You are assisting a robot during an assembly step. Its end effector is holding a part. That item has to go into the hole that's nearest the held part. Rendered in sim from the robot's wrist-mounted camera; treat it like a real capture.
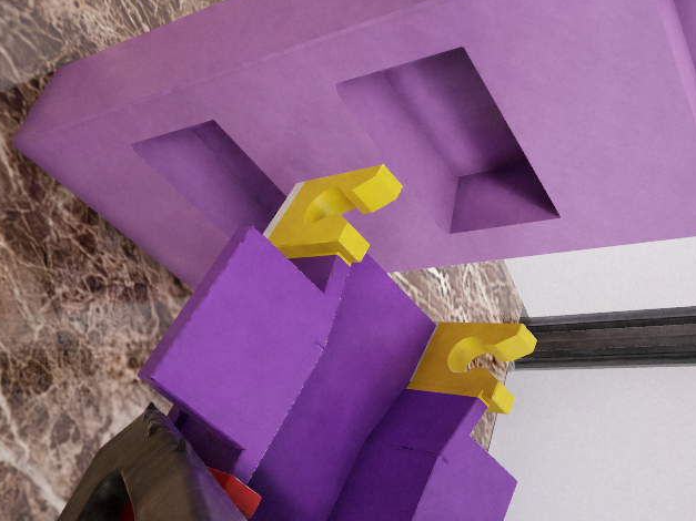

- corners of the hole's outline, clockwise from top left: [330, 85], [463, 46], [561, 217], [444, 234]
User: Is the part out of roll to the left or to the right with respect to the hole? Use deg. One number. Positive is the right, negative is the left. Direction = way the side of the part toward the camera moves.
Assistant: -12
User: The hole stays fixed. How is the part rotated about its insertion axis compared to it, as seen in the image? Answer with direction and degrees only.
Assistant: counterclockwise 12 degrees
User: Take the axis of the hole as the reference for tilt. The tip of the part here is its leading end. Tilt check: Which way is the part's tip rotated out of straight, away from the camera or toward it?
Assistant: The tip is rotated 2° toward the camera.
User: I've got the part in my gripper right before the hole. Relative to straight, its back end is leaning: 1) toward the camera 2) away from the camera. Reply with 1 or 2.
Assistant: 2
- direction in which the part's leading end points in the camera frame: [0.46, -0.74, 0.48]
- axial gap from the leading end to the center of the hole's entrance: 32 mm
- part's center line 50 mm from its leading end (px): [309, 468]
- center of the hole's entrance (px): [452, 155]
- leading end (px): [416, 262]
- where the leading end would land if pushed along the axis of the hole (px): [437, 151]
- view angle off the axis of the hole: 50 degrees
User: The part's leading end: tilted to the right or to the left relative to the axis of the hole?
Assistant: right
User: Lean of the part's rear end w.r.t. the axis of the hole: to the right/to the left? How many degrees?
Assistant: left, 15 degrees
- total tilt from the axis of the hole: 15 degrees
